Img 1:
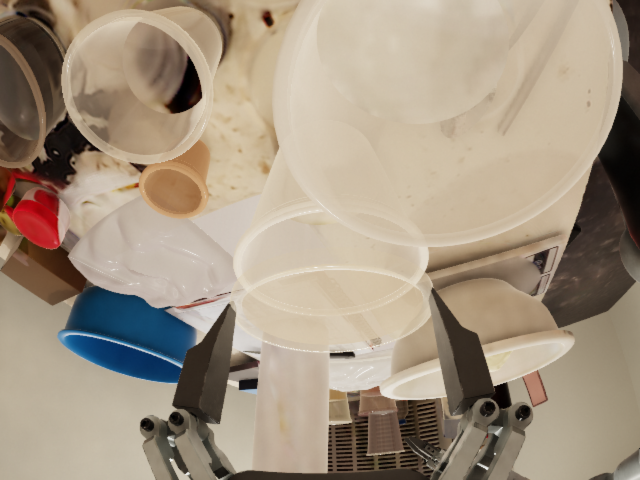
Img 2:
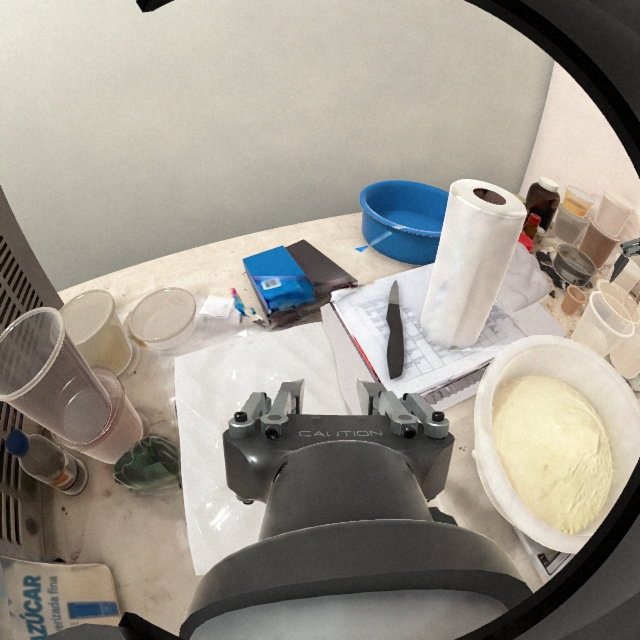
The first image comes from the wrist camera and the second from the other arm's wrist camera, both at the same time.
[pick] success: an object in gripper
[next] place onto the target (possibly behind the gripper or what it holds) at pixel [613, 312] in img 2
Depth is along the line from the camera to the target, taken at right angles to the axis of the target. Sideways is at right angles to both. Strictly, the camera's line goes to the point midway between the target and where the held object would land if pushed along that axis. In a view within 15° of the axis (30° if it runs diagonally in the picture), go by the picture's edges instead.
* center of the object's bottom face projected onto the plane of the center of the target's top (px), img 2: x=613, y=312
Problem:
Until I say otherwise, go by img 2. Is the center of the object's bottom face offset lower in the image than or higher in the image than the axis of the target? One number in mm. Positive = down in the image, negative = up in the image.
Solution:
-0.8
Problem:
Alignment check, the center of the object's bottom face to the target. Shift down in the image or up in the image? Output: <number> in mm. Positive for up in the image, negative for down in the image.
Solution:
-0.8
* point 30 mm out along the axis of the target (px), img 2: x=622, y=300
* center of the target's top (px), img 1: x=331, y=275
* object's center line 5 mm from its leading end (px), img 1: x=332, y=316
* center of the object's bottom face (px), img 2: x=618, y=304
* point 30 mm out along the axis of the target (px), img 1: x=334, y=324
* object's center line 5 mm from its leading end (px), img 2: x=620, y=302
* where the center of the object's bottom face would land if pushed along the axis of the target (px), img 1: x=331, y=276
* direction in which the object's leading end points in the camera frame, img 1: [-0.01, -0.78, 0.63]
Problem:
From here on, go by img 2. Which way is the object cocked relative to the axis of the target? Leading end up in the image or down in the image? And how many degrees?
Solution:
1 deg down
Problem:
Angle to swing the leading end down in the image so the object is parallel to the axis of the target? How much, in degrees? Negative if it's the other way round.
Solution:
-1
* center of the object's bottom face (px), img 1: x=332, y=308
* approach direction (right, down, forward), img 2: [-0.01, 0.67, 0.74]
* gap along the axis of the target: 20.0 mm
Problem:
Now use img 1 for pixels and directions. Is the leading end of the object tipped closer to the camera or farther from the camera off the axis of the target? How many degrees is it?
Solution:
0 deg
